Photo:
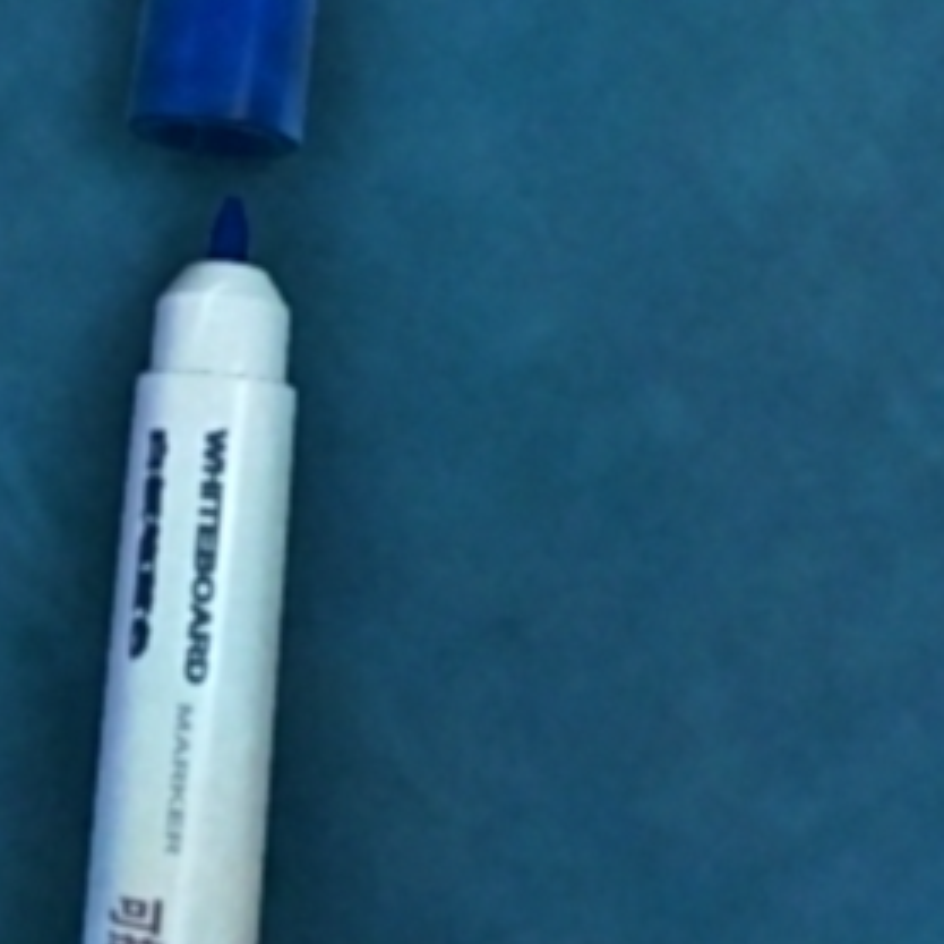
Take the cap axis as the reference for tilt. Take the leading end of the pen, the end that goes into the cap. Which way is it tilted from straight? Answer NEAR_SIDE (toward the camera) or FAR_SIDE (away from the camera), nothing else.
FAR_SIDE

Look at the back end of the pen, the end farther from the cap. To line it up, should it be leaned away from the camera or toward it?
Away

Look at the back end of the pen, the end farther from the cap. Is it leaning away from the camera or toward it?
Toward it

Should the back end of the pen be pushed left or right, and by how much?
Left, 2°

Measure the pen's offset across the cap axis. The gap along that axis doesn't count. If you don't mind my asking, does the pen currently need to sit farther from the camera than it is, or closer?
farther

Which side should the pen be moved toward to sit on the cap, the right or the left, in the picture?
left

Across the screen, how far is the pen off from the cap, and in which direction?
3.0 mm to the right
